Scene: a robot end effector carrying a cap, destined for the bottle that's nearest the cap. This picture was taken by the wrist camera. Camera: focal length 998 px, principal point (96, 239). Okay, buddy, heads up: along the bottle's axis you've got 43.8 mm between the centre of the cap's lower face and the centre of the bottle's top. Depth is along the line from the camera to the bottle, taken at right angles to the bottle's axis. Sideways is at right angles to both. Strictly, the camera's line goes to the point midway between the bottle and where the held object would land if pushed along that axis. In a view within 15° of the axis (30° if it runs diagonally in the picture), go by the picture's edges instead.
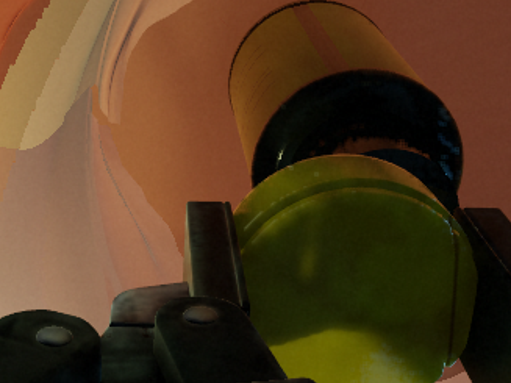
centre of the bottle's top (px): (381, 220)
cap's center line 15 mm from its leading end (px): (350, 306)
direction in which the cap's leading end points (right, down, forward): [0.03, -0.42, 0.91]
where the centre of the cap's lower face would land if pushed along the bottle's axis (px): (298, 169)
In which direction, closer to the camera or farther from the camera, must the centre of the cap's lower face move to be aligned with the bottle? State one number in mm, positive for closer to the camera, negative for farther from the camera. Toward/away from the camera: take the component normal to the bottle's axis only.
-18.7
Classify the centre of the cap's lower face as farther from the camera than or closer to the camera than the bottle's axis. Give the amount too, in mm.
closer, 18.7 mm
